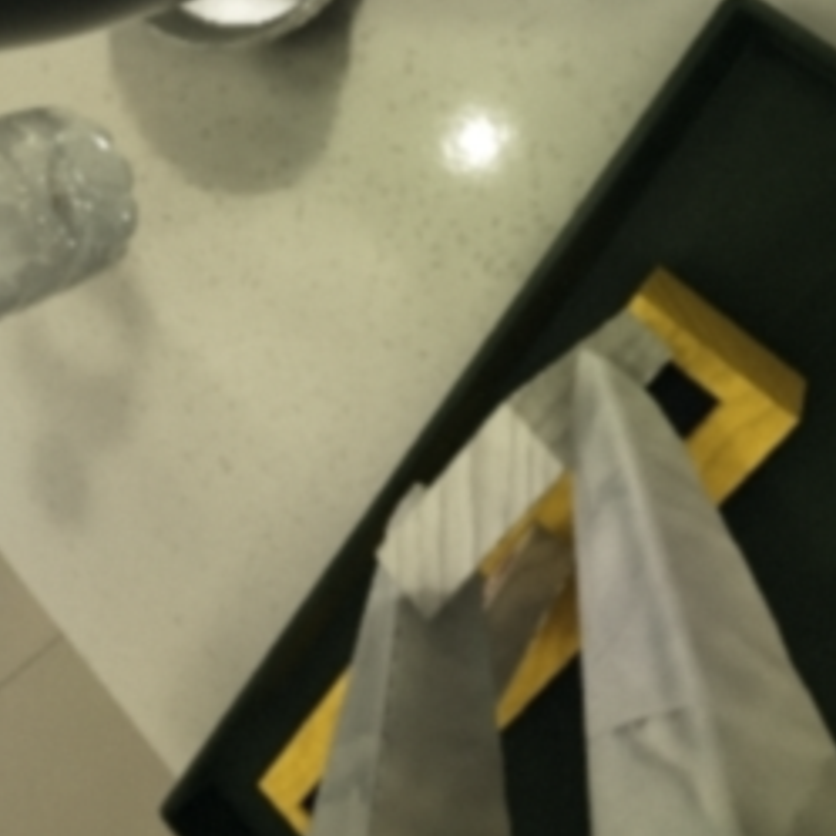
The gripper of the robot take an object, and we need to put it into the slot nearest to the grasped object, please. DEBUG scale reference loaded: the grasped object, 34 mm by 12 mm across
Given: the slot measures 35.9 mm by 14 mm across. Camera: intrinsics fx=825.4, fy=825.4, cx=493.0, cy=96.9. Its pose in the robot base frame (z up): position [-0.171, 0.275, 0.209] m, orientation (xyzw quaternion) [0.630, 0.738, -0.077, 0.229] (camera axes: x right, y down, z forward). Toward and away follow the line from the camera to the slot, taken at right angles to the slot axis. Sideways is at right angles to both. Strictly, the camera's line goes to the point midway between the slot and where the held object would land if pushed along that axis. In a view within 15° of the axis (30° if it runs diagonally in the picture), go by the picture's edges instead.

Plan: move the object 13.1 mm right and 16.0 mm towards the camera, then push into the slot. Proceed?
No. That move goes the wrong way. Swing the object's tail end 5.2 deg right and 8.5 deg away from the camera, pivoting on its leading end. Twist it 2.8 deg counterclockwise, as seen from its tail end. Shift the object 13.1 mm right and 16.0 mm away from the camera. Then slide it straight in.
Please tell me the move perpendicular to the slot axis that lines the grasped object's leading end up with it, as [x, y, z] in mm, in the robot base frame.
[19.2, 7.7, 0.0]
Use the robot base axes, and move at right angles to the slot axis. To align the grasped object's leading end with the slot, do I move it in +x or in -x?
+x
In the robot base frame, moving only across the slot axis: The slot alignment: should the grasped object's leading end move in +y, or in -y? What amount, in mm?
7.7 mm +y
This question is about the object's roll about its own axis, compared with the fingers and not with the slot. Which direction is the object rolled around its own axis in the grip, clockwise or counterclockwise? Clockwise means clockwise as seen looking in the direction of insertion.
counterclockwise
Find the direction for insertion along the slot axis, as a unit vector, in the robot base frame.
[0.00, 0.00, -1.00]
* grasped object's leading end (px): x=598, y=387
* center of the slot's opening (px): x=648, y=434
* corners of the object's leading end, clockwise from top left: x=628, y=306, x=675, y=351, x=570, y=466, x=528, y=421
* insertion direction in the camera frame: [0.43, -0.17, 0.88]
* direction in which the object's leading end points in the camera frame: [0.45, 0.00, 0.89]
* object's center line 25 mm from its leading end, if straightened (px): x=552, y=458
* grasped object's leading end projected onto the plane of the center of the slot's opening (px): x=626, y=346
